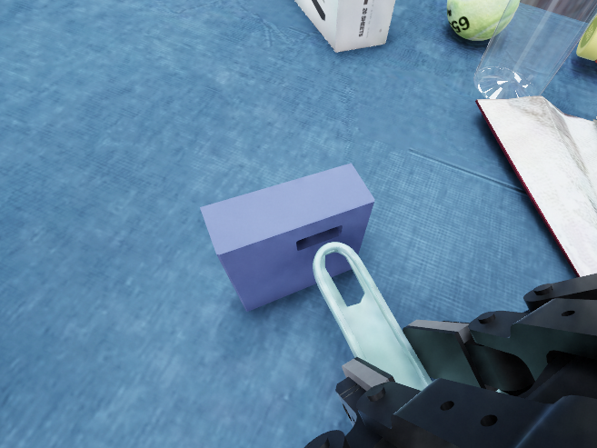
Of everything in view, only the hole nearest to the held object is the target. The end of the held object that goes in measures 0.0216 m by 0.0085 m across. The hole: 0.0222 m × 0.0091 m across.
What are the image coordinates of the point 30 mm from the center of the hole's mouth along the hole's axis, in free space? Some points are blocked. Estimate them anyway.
(350, 296)
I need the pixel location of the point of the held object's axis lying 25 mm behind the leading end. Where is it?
(352, 296)
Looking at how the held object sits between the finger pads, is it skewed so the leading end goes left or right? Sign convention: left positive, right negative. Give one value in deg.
+1
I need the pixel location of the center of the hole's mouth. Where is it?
(319, 238)
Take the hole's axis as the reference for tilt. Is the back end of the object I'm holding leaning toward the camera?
No.
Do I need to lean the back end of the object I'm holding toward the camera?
Yes.
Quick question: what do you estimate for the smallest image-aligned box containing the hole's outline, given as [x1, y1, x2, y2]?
[296, 224, 343, 251]
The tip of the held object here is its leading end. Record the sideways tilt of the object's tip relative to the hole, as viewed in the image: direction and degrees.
Left, 2°
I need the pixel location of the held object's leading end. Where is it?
(324, 246)
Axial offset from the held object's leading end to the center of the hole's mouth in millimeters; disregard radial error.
5 mm
